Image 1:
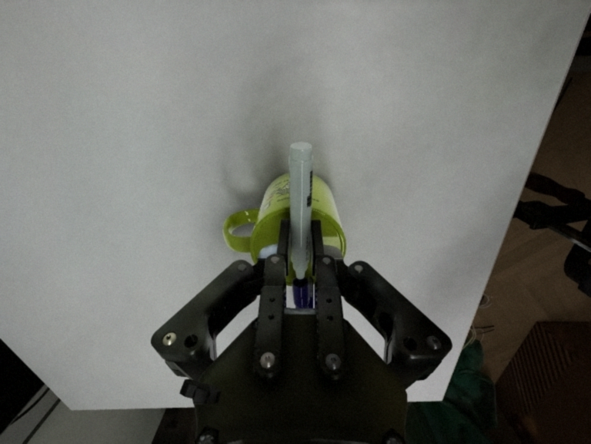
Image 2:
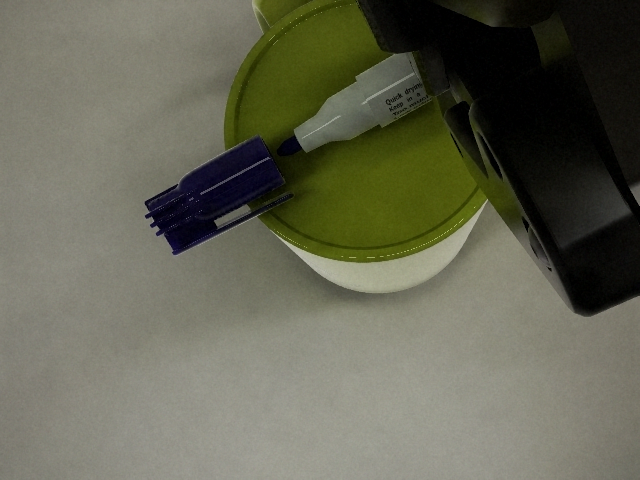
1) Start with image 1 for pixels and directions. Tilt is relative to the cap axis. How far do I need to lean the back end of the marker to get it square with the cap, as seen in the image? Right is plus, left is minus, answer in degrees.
-3°

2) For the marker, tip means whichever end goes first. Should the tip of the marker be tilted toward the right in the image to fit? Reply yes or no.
yes

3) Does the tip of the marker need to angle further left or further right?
Further right

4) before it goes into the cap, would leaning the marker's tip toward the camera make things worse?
no

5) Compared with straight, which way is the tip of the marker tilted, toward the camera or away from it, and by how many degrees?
Away from the camera, 10°

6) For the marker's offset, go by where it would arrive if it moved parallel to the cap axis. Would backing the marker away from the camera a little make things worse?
No

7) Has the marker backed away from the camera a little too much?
No

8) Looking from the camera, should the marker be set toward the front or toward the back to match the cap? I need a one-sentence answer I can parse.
It should be set toward the back.
